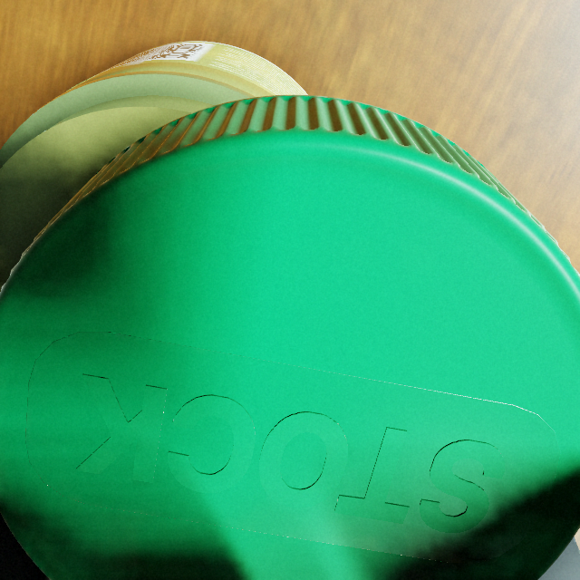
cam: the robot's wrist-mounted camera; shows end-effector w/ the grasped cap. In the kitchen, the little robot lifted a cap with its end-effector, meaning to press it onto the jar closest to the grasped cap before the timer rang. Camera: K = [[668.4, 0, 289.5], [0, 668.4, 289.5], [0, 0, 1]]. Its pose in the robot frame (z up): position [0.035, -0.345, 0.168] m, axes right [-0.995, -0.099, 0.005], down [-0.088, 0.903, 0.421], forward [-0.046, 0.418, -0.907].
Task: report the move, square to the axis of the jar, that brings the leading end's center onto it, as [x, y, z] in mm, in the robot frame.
[21.1, 2.8, 0.0]
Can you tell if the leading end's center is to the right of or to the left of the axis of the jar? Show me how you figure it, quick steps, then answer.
Leading end at [293, 361], jar at [157, 298]
Gap along the axis ≈ 20.6 mm
Pushed straight on, it lands at [292, 294]
Its miss has a component of 130.9 px right
Scale that way ≈ 6.35 px/mm
Offset = 130.9 / 6.35 = 20.6 mm
Answer: right
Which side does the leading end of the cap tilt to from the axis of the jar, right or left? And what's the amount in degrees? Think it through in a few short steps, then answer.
Leading end at [293, 361]
20 mm back along its center line: [293, 458]
If it were straight, that would be at [295, 462]
The difference has a component of 2.4 px left
At about 9.66 px/mm, that's 2.4 / 9.66 = 0.2 mm
Its rear end leans asin(0.2 / 20) = 1° that way, so its leading end points right
Answer: 1 deg right
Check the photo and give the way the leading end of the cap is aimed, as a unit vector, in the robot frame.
[-0.01, 0.03, -1.00]
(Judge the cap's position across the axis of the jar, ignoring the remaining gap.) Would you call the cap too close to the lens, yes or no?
Yes
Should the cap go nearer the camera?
No
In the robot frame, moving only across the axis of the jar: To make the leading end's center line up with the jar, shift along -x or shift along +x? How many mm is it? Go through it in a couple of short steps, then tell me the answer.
Move right ≈ -20.6 mm, along [-0.99, 0.11, 0.00]
Move to the far side ≈ 5.2 mm, along [0.11, 0.99, 0.00]
x: -20.6 × -0.99 + 5.2 × 0.11 = 21.0 mm
Answer: 21.0 mm +x
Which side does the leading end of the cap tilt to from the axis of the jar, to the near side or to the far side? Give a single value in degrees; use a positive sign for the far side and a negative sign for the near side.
1
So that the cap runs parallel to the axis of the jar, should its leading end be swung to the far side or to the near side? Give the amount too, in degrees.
1 deg to the near side
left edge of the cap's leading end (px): [32, 312]
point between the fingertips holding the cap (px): [291, 322]
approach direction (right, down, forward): [0.00, -0.42, 0.91]
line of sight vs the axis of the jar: 28 deg
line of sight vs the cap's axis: 29 deg
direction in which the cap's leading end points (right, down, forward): [0.00, -0.39, 0.92]
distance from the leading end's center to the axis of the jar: 21.3 mm
